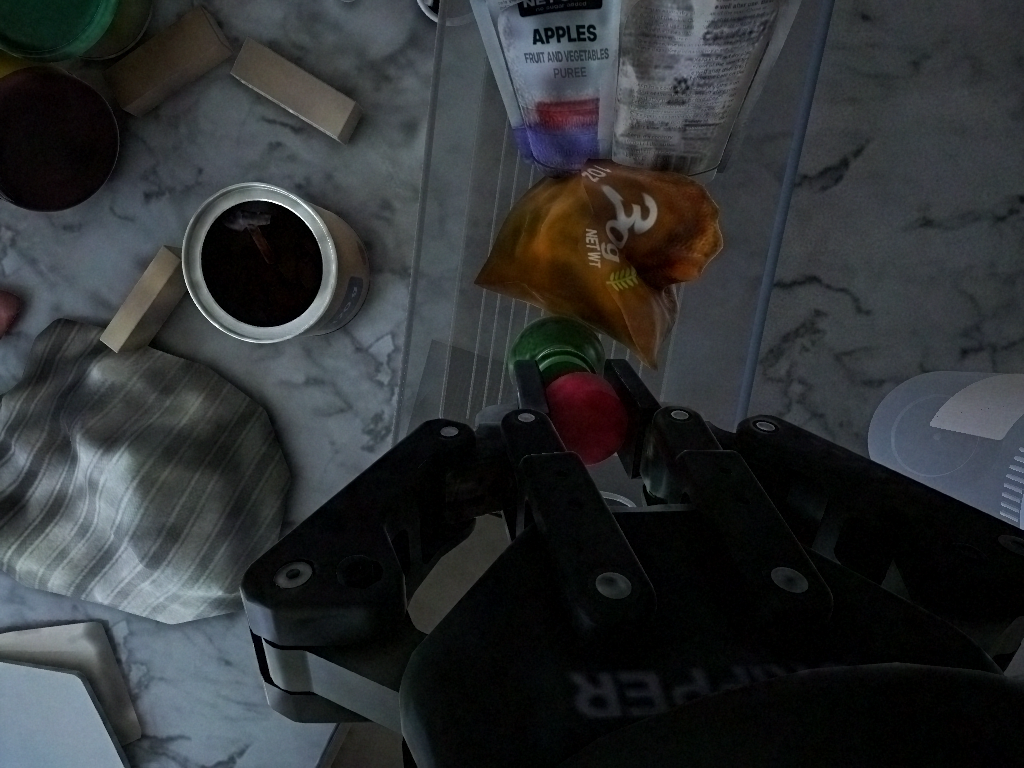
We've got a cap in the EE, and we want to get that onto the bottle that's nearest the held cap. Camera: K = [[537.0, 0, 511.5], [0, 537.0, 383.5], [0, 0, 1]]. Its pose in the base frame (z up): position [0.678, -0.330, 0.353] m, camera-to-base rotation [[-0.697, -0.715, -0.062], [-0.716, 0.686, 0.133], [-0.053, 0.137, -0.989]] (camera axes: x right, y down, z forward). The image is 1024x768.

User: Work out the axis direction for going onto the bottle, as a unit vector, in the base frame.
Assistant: [0.00, 0.00, -1.00]
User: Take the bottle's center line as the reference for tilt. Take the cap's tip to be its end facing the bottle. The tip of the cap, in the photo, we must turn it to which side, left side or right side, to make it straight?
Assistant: right
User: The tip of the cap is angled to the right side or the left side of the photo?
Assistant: It is angled to the left side.
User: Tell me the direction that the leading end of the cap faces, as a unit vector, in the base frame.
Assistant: [0.31, -0.10, -0.94]
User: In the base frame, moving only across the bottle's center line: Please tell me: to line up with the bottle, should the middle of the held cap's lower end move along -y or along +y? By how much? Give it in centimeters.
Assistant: +y, 0.07 cm
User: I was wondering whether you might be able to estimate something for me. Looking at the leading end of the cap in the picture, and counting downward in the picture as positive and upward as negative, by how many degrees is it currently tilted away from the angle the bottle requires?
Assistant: -16.9°
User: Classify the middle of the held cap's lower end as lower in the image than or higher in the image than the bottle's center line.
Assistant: Lower
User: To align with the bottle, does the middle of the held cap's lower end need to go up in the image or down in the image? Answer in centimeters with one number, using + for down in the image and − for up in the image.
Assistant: -0.21
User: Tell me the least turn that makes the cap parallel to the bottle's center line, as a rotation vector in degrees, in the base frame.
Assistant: [6, 18, 0]
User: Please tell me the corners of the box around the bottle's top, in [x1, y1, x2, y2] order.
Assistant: [532, 361, 597, 425]
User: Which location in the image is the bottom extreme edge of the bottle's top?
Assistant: [564, 425]
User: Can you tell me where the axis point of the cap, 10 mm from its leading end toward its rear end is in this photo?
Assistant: [584, 424]
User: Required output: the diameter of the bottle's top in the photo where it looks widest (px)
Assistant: 66 px
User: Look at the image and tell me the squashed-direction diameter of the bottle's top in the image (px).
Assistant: 64 px
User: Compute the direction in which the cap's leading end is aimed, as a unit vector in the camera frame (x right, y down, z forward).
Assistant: [-0.10, -0.42, 0.90]
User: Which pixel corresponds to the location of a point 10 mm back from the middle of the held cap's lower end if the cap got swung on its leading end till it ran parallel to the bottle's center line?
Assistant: [579, 414]
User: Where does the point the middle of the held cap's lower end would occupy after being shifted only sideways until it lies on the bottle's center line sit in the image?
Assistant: [567, 401]
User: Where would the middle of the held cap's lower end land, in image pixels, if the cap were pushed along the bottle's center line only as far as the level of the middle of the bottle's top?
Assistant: [573, 399]
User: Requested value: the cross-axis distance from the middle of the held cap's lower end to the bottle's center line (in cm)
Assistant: 0.36 cm
